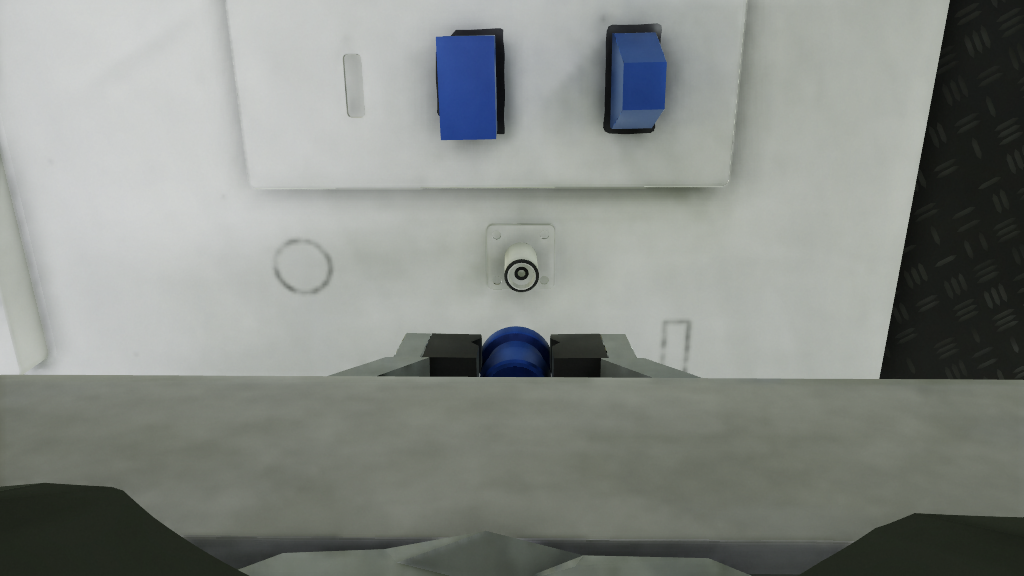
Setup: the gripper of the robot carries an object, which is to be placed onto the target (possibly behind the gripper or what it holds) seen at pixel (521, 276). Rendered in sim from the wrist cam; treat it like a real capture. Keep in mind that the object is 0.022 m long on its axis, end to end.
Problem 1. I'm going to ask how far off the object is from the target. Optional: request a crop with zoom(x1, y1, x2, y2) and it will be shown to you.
zoom(390, 240, 580, 430)
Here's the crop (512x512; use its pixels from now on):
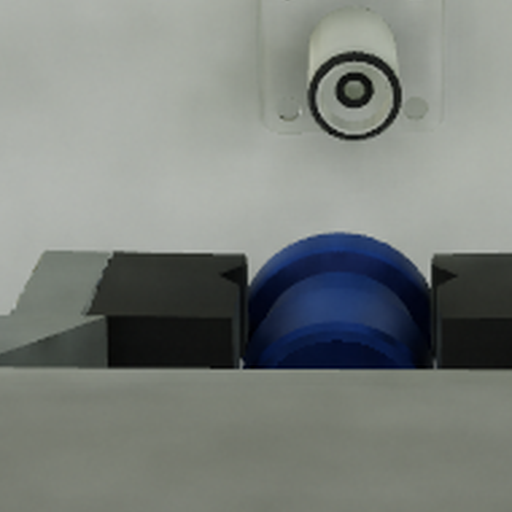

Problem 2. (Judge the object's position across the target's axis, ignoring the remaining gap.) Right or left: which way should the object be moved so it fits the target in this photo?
right

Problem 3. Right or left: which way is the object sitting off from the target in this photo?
left

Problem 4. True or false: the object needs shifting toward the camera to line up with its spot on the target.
True

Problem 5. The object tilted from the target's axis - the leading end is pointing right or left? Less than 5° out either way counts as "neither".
neither
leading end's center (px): (339, 320)
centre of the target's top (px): (354, 98)
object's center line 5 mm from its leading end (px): (338, 349)
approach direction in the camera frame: [-0.01, -0.34, 0.94]
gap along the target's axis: 32.6 mm
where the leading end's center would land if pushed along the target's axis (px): (335, 166)
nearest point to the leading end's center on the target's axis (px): (363, 240)
